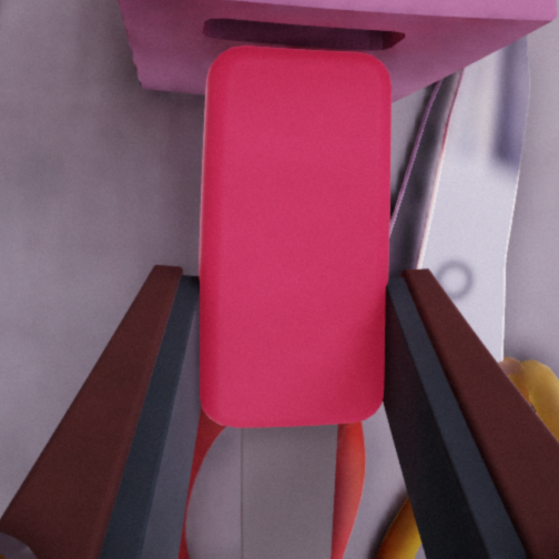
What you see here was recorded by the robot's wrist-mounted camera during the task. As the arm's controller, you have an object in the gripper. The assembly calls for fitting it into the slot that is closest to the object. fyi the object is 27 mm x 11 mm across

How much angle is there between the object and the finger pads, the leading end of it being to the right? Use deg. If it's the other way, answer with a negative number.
+1
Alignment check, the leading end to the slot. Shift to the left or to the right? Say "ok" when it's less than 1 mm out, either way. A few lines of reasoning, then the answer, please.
Leading end at (299, 51), slot at (302, 36)
Gap along the axis ≈ 1.8 mm
Pushed straight in, it lands at (300, 39)
Its miss has a component of 2.7 px to the left
Scale that way ≈ 6.73 px/mm
Offset = 2.7 / 6.73 = 0.4 mm
Final answer: ok
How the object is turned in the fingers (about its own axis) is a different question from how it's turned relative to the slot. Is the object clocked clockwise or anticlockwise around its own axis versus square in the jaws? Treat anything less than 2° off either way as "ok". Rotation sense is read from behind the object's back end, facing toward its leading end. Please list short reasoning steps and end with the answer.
Across its leading end, its midline runs from (219, 45) to (377, 54)
Square in the fingers, that would run from (219, 47) to (379, 53)
So it's rolled about 9° clockwise
Final answer: clockwise
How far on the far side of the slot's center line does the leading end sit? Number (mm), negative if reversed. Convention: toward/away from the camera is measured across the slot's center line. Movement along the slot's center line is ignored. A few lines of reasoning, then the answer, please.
Leading end at (299, 51), slot at (302, 36)
Gap along the axis ≈ 1.8 mm
Pushed straight in, it lands at (300, 39)
Its miss has a component of 3.5 px further from the camera
Scale that way ≈ 1.54 px/mm
Offset = 3.5 / 1.54 = 2.3 mm
Final answer: +2.3
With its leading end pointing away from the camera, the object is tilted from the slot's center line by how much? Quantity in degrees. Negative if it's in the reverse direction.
-6
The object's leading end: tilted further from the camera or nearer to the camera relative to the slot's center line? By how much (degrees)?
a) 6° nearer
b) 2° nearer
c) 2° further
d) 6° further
a
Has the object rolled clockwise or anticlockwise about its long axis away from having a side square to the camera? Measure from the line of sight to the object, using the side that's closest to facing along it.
clockwise
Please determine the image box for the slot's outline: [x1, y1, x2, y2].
[201, 16, 411, 51]
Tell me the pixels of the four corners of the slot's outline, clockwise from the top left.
(205, 16), (411, 32), (385, 51), (201, 37)
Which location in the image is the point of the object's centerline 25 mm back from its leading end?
(294, 216)
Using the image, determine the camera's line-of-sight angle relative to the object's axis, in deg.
84
